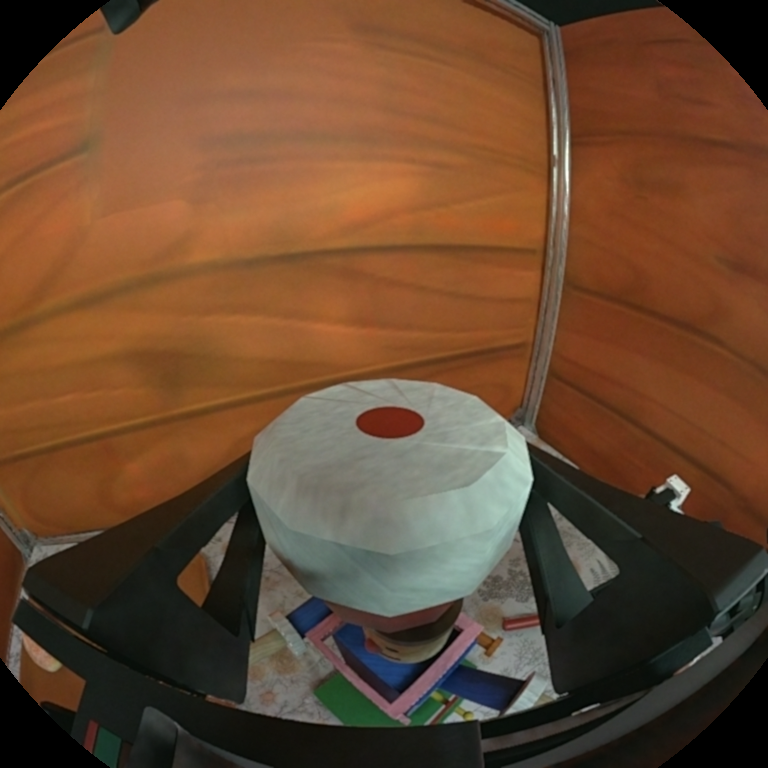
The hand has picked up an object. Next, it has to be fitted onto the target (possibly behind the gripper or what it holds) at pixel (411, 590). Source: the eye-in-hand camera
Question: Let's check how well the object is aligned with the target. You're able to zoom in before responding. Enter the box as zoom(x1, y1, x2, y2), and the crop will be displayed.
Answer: zoom(250, 420, 570, 740)
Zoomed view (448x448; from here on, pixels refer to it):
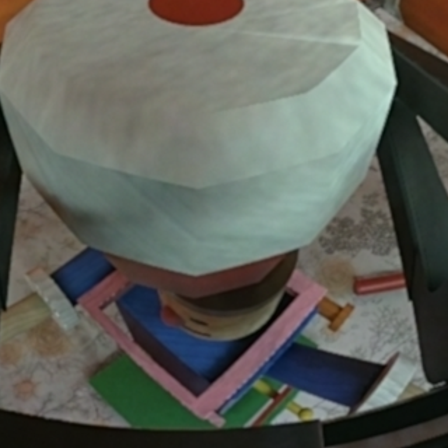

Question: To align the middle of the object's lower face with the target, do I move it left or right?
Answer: Right

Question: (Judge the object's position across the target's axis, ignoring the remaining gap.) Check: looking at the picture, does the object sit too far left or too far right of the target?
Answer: Too far left

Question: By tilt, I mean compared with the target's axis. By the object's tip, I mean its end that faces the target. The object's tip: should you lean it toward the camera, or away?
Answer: away

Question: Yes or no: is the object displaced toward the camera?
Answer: Yes

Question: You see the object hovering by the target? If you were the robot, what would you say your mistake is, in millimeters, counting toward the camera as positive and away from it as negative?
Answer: +1.2 mm

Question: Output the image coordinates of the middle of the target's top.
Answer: (226, 238)

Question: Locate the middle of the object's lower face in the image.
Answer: (194, 201)

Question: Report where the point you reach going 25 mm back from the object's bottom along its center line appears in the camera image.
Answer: (195, 136)

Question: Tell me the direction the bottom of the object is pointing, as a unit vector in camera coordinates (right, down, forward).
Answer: [0.00, 0.93, 0.37]

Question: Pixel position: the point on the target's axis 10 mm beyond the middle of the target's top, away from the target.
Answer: (228, 223)

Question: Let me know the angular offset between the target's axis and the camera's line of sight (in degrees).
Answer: 26

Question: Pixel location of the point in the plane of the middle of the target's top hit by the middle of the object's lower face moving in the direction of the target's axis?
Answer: (194, 239)
